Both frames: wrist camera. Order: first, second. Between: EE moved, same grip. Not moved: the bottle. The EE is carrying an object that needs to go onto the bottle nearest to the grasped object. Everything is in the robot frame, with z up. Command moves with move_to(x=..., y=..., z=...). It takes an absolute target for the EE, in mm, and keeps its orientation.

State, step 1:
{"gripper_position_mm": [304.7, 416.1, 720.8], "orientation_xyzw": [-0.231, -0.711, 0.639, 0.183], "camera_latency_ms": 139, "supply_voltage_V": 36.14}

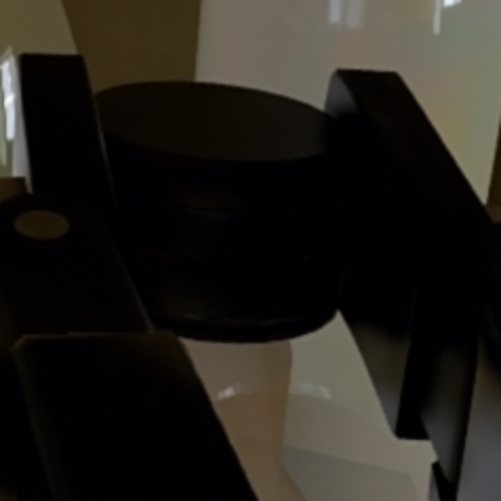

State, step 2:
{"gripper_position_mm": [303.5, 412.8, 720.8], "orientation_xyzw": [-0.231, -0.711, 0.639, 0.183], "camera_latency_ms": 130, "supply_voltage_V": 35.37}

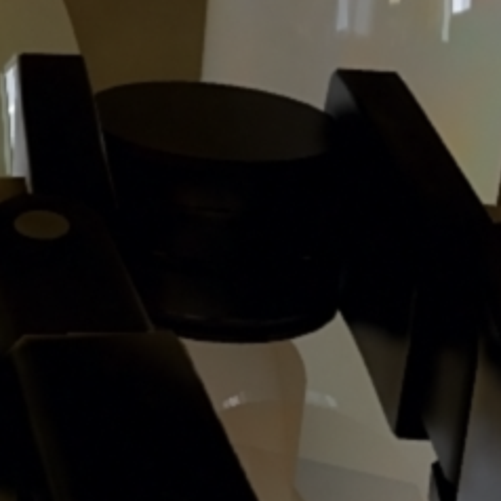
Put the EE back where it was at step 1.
move_to(x=304.7, y=416.1, z=720.8)
